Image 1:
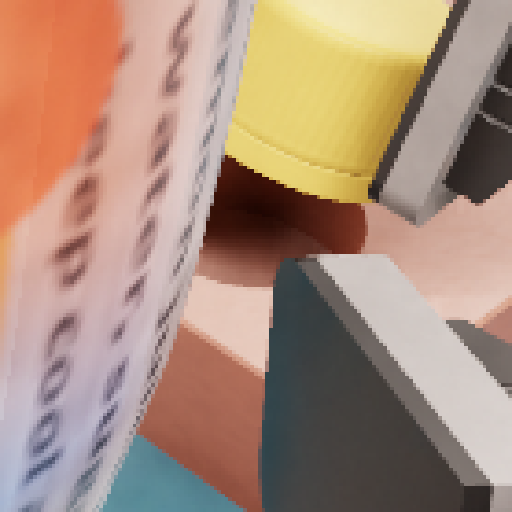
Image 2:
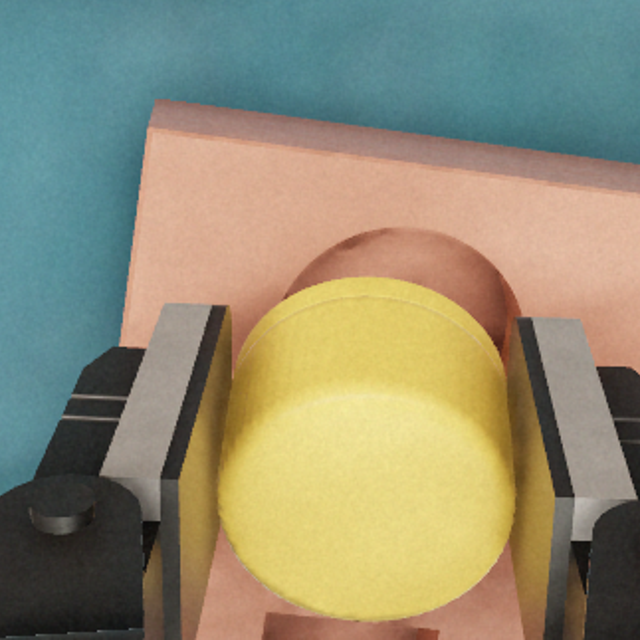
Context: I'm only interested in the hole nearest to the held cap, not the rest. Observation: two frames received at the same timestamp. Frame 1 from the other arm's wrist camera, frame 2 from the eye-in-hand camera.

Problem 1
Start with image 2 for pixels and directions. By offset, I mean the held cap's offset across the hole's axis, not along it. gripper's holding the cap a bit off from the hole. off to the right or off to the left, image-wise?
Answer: to the left
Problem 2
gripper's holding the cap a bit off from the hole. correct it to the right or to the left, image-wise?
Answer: to the right
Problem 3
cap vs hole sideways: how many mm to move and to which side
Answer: 4.8 mm, right
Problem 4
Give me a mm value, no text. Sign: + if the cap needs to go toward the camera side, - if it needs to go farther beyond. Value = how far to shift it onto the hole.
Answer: -2.0
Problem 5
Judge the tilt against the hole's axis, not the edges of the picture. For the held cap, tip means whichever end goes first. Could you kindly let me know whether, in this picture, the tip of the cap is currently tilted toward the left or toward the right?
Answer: The tip is tilted toward the right.
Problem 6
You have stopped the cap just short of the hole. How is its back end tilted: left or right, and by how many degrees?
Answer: Left, 11.0°
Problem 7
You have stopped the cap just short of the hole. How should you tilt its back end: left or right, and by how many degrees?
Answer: Right, 11.0°
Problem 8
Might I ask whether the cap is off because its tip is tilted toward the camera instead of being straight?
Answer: Yes
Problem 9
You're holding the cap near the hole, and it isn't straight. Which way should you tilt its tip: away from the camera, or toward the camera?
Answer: away
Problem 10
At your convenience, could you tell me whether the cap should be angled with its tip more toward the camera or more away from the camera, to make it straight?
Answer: Away
